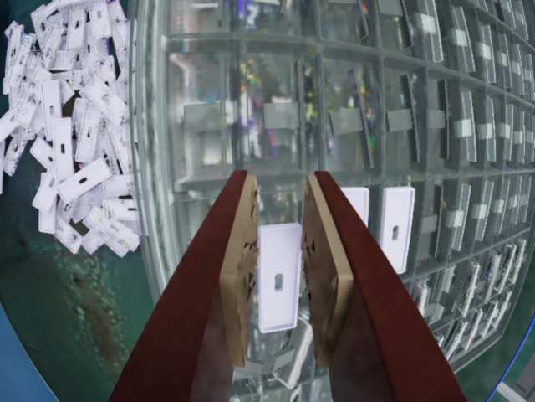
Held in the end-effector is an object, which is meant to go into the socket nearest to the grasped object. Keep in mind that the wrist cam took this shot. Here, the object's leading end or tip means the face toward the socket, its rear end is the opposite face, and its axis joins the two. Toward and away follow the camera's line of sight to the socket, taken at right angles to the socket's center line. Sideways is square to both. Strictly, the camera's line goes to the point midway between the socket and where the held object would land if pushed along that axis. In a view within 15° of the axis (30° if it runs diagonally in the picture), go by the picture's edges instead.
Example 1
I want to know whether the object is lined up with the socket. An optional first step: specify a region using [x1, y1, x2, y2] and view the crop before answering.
[140, 110, 380, 350]
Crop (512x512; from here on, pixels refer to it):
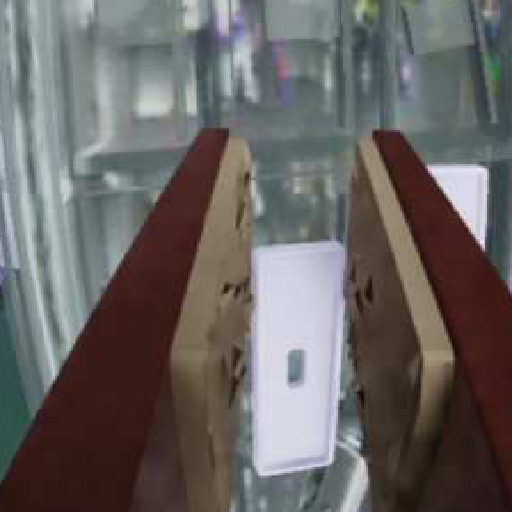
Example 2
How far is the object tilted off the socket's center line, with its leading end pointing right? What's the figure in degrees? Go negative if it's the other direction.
+1
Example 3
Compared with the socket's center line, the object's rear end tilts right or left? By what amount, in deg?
left, 1°
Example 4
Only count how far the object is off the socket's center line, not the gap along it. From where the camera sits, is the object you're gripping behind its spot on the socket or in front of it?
Behind
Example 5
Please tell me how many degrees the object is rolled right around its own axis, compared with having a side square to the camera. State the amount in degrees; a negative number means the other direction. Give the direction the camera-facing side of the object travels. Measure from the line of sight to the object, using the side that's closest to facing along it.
+25
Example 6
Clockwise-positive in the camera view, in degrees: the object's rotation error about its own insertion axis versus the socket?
2°
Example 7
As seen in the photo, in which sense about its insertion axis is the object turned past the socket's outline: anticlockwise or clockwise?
clockwise
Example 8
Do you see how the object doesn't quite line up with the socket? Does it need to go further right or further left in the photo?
It needs to go further right.
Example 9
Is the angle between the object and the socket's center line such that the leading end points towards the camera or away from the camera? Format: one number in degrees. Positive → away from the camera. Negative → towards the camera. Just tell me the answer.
-1
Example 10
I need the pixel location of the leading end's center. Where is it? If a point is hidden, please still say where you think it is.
(293, 362)
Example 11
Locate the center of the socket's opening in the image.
(316, 313)
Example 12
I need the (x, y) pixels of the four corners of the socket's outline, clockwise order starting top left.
(237, 181), (384, 168), (376, 413), (252, 438)
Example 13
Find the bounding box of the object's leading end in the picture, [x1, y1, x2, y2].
[250, 238, 339, 465]
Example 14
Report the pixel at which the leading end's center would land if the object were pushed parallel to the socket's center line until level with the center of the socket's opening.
(283, 347)
